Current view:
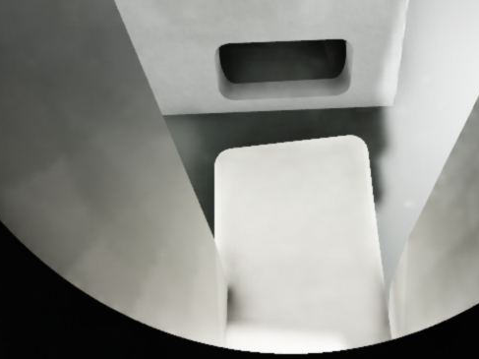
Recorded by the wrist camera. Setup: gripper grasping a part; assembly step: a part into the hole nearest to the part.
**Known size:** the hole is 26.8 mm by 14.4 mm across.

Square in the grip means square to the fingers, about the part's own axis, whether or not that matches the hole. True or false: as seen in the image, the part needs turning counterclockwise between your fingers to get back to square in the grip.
False
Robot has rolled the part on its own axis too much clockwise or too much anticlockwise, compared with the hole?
anticlockwise
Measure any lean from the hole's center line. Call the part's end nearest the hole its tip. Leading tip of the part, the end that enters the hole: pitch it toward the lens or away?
Away
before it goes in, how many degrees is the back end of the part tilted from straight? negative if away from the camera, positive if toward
-8°
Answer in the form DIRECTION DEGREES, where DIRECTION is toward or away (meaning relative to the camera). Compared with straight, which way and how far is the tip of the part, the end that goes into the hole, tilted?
toward 8
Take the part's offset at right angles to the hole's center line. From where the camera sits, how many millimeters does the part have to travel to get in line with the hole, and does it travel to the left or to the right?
0.6 mm, to the left
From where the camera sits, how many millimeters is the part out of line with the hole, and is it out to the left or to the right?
0.6 mm, to the right
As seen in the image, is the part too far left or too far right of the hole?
Too far right
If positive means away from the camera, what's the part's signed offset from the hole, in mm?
-2.2 mm
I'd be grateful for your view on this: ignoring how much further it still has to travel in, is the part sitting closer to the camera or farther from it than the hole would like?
closer
